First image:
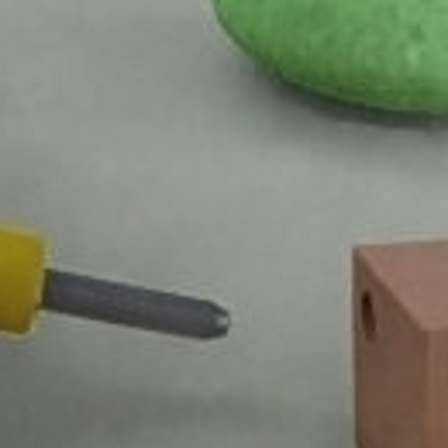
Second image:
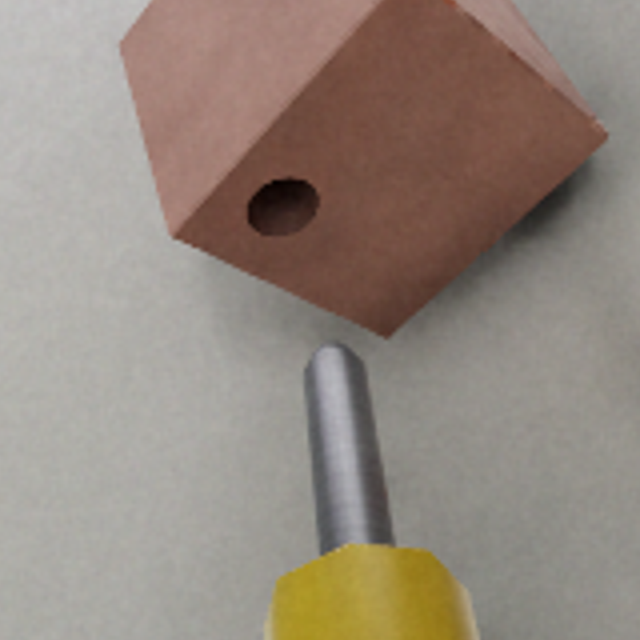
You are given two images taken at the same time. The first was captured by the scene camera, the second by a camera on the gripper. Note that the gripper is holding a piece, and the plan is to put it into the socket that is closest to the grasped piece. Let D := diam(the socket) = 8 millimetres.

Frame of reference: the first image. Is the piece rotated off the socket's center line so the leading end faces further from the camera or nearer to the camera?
further
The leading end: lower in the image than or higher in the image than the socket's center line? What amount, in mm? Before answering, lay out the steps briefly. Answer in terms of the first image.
Leading end at (227, 324), socket at (368, 316)
Gap along the axis ≈ 21.2 mm
Pushed straight in, it lands at (367, 313)
Its miss has a component of 3.1 px toward the top of the picture
Scale that way ≈ 6.7 px/mm
Offset = 3.1 / 6.7 = 0.5 mm
=> 0.5 mm higher
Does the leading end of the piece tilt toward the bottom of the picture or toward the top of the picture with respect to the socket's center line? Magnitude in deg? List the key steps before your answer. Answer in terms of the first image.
Leading end at (227, 324)
30 mm back along its center line: (24, 285)
If it were straight, that would be at (22, 336)
The difference has a component of 50.9 px toward the top of the picture
At about 7.19 px/mm, that's 50.9 / 7.19 = 7.1 mm
Its tail end leans asin(7.1 / 30) = 14° that way, so its leading end points toward the bottom of the picture
=> 14 degrees down
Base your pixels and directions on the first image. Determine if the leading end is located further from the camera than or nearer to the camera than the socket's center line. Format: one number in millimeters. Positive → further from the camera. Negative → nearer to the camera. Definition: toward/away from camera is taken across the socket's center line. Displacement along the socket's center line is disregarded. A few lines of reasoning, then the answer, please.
The first image: leading end at (227, 324), socket at (368, 316)
The second image: leading end at (332, 355), socket at (283, 208)
Let g be the gap along the axis, d the offset away from the first image's camera, and s the offset downward in the first image
s ≈ -0.5 mm
In the first image it looks 20.6 mm out along the axis: 0.97 g + 0.25 d = 20.6
In the second image it looks -0.6 mm across the axis (right is positive): -0.58 d + 0.81 s = -0.6
Solving: g = 21.2 mm, d = 0.3 mm
=> 0.3
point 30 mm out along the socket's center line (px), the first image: (168, 331)
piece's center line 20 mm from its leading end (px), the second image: (353, 516)
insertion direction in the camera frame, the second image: [-0.27, -0.75, 0.60]
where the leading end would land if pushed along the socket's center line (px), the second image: (278, 210)
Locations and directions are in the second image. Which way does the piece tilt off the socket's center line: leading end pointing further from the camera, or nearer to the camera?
further
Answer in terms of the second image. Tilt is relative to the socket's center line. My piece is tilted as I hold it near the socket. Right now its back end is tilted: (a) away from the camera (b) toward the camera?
b
